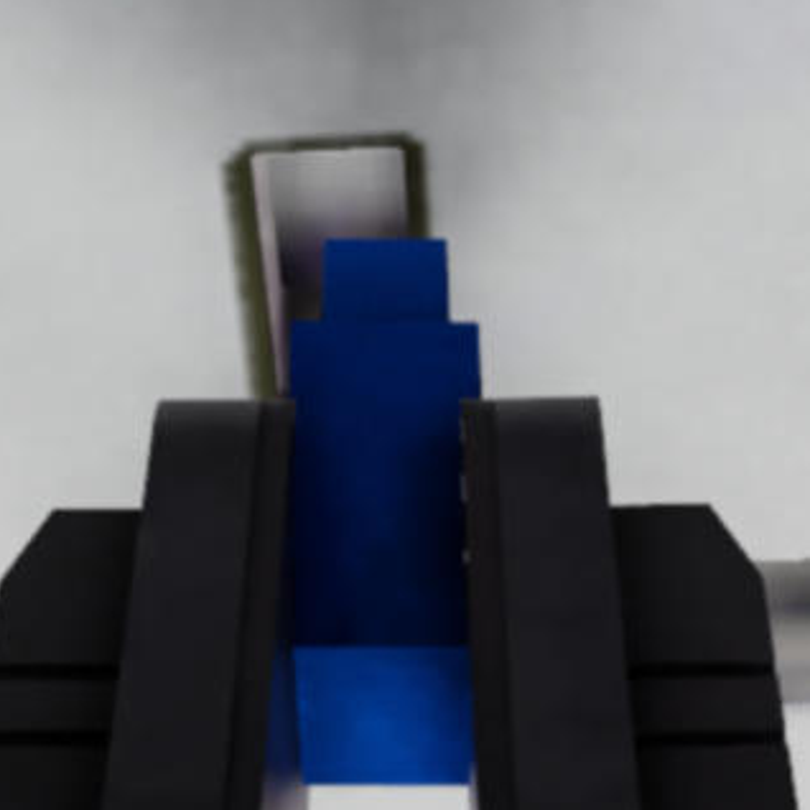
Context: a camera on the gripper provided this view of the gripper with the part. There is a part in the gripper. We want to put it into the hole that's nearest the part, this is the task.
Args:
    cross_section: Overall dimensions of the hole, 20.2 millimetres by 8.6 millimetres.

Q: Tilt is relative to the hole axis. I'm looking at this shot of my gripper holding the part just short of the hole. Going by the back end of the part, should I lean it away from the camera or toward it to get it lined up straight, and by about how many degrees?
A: Away from the camera, 6°
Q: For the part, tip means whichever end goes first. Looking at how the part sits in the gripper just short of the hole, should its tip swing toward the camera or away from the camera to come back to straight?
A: Its tip should swing 6° toward the camera.
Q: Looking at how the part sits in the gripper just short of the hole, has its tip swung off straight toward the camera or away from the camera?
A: Its tip has swung 6° away from the camera.
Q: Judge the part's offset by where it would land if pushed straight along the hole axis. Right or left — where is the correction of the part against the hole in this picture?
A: Left
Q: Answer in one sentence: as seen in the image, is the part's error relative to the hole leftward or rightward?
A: Its error is rightward.
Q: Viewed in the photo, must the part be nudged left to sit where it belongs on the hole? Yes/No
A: Yes
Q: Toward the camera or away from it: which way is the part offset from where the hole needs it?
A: Toward
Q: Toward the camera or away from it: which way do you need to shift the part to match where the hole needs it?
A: Away
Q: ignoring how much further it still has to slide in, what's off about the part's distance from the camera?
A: it's too close
